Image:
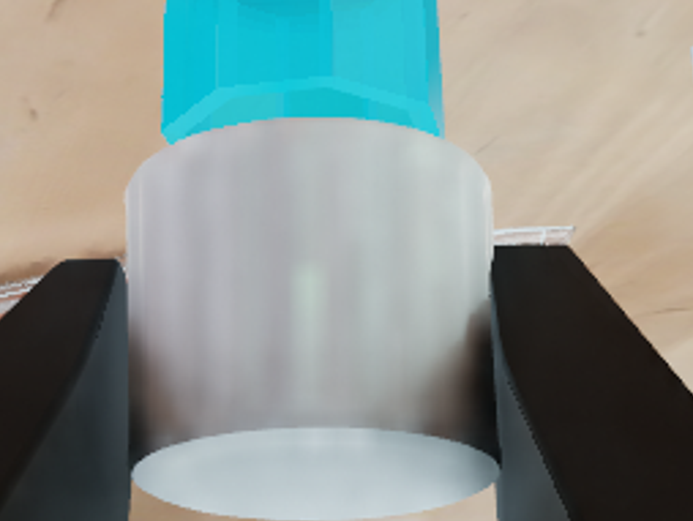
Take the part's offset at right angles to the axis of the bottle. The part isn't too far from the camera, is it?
Yes, it is.
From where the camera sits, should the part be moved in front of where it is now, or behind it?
in front
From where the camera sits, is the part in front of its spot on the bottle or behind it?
behind
